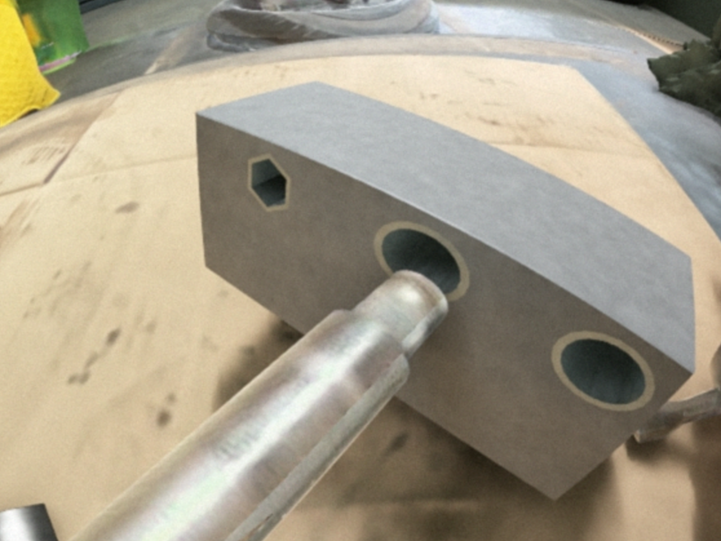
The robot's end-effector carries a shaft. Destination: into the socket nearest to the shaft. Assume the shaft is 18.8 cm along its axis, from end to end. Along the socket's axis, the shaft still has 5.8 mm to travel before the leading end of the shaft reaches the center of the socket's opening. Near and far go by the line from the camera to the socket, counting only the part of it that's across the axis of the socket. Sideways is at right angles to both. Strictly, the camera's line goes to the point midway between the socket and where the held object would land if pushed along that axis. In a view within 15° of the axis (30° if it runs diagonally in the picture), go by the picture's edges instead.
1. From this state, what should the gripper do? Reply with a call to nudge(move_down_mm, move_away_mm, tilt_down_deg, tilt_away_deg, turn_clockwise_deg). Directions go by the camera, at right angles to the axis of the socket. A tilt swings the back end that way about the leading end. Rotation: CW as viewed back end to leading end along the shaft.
nudge(-4.3, -0.4, 0, -2, 0)
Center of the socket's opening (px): [419, 262]
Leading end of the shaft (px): [419, 294]
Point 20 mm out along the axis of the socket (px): [358, 316]
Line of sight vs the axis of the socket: 40°
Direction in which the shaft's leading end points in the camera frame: [0.61, -0.55, 0.57]
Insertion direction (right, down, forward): [0.60, -0.53, 0.60]
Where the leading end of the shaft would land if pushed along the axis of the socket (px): [434, 280]
